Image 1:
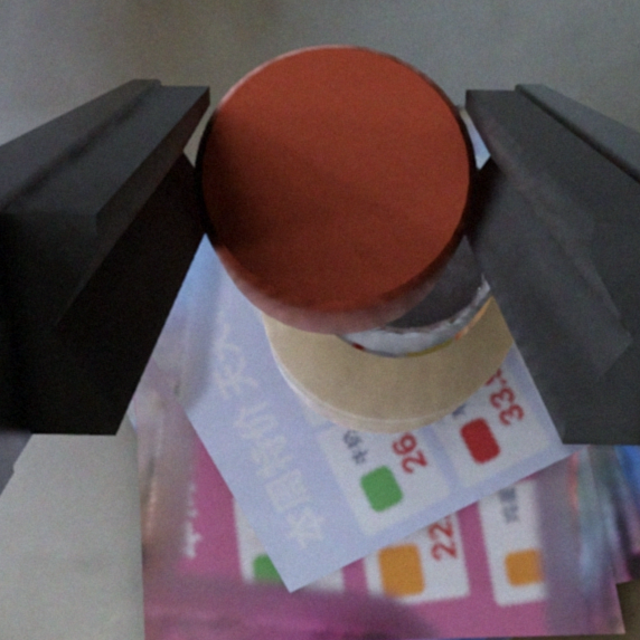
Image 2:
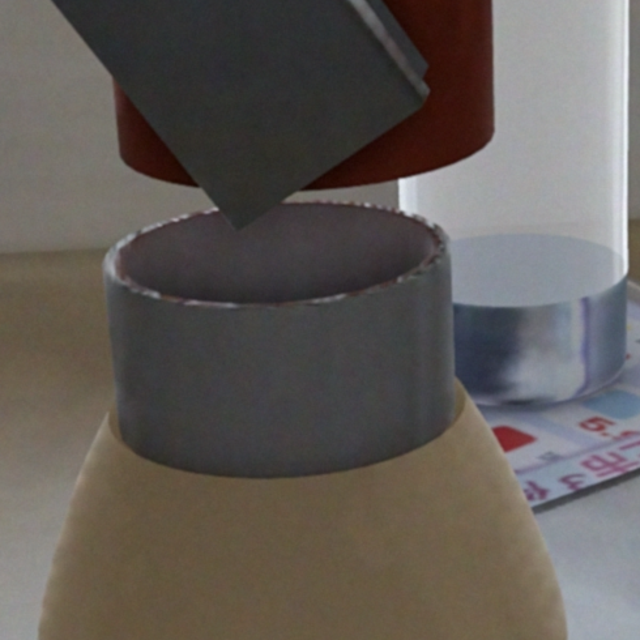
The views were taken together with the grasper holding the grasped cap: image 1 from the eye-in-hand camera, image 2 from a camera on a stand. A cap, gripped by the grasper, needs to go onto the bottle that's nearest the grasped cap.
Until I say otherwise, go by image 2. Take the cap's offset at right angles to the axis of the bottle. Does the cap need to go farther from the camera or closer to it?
Closer to the camera, by 11.3 mm.

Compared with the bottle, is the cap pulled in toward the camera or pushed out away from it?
Pushed out

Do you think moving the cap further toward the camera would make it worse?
No

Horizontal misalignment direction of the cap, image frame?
right

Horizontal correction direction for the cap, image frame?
left

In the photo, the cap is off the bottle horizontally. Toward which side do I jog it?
The left side
